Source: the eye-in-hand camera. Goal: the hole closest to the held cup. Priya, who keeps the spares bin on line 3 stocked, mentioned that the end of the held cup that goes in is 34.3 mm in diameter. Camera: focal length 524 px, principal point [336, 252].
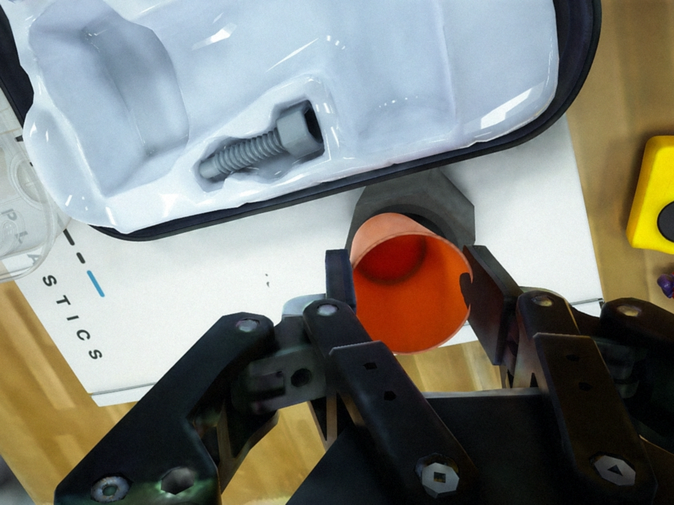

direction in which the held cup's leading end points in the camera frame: [-0.04, -0.29, 0.96]
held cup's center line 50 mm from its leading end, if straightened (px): [367, 313]
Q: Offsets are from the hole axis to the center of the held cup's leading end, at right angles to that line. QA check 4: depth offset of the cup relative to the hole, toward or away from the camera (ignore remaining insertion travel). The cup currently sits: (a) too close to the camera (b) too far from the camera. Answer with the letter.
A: a
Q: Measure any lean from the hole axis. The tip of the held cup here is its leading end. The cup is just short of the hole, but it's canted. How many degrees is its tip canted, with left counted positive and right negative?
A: +13°
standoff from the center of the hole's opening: 6.8 mm
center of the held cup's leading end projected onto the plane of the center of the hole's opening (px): [390, 241]
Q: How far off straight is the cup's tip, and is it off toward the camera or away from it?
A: 12°, away from the camera
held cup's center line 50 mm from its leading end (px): [410, 293]
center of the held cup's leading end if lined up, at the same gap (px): [403, 260]
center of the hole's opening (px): [404, 253]
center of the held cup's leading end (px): [388, 248]
